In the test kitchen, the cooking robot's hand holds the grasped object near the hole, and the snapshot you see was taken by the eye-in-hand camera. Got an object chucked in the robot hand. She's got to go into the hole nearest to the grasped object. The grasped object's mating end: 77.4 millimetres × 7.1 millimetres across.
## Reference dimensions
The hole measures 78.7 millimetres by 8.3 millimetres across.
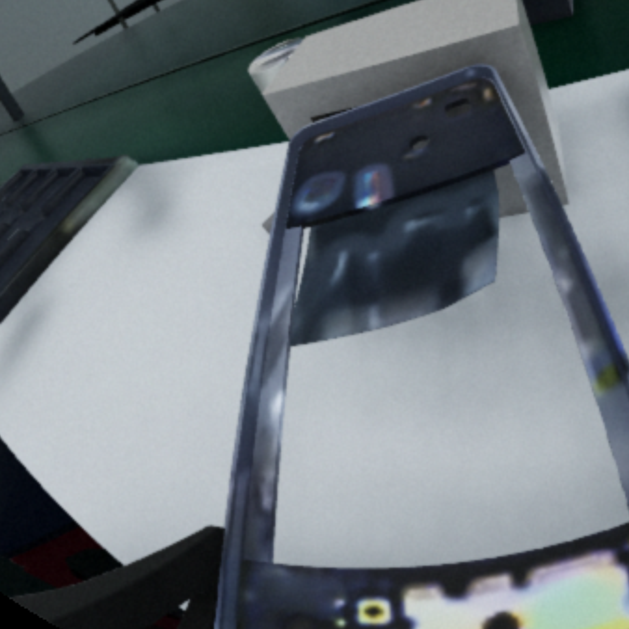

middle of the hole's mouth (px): x=399, y=106
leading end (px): x=390, y=103
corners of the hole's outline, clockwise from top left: x=309, y=117, x=494, y=72, x=500, y=91, x=318, y=132
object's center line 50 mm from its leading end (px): x=400, y=203
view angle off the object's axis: 33 degrees
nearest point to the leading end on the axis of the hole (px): x=393, y=122
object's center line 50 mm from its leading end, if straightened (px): x=354, y=206
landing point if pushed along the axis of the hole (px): x=396, y=87
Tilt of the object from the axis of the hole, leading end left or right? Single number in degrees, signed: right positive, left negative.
-13
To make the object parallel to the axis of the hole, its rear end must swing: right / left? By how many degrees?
left, 13 degrees
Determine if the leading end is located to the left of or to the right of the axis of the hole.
left
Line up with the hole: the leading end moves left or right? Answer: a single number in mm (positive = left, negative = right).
-3.3
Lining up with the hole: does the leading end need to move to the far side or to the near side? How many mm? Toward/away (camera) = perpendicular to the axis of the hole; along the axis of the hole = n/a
far side, 8.1 mm
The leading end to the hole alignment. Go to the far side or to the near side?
far side
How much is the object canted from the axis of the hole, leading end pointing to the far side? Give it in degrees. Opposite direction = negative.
6
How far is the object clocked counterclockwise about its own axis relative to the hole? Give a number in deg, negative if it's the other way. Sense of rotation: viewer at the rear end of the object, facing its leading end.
-1
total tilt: 15 degrees
